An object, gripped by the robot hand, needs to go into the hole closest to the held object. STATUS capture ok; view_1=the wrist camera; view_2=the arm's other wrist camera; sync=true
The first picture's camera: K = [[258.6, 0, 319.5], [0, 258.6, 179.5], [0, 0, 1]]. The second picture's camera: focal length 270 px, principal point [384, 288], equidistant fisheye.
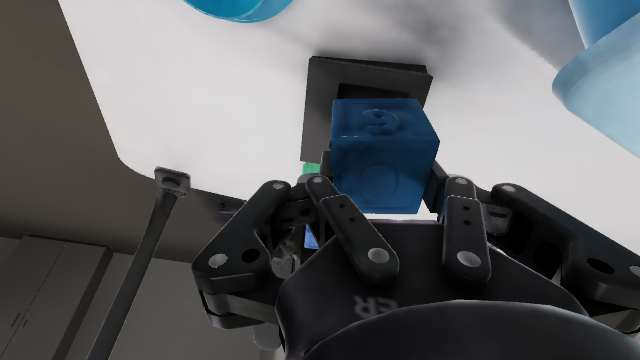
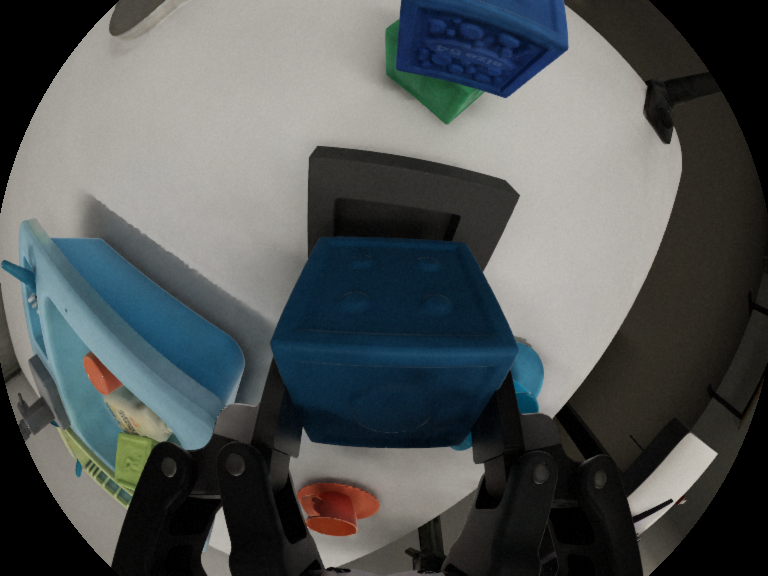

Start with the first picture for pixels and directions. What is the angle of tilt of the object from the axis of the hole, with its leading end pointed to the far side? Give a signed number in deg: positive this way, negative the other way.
-10
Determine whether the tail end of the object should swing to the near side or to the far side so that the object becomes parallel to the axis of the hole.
near side
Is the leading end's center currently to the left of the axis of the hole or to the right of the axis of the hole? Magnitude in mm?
0.6 mm right
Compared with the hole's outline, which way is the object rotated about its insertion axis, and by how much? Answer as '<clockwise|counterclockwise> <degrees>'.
counterclockwise 8
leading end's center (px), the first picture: [370, 134]
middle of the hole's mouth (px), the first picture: [367, 123]
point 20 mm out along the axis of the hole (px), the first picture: [369, 131]
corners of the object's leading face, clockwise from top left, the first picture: [332, 97], [417, 97], [402, 164], [332, 164]
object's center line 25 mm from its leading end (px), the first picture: [374, 153]
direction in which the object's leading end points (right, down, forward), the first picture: [0.06, -0.64, 0.77]
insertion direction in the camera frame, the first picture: [0.11, -0.50, 0.86]
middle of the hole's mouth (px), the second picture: [388, 255]
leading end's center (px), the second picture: [389, 296]
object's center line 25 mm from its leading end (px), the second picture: [389, 340]
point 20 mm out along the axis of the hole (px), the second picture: [390, 284]
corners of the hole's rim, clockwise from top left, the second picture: [334, 196], [461, 215], [428, 299], [329, 289]
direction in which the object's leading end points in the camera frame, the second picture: [0.02, -0.58, 0.81]
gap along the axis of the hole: 27.0 mm
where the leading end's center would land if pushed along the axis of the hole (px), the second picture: [387, 256]
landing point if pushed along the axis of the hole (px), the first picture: [368, 122]
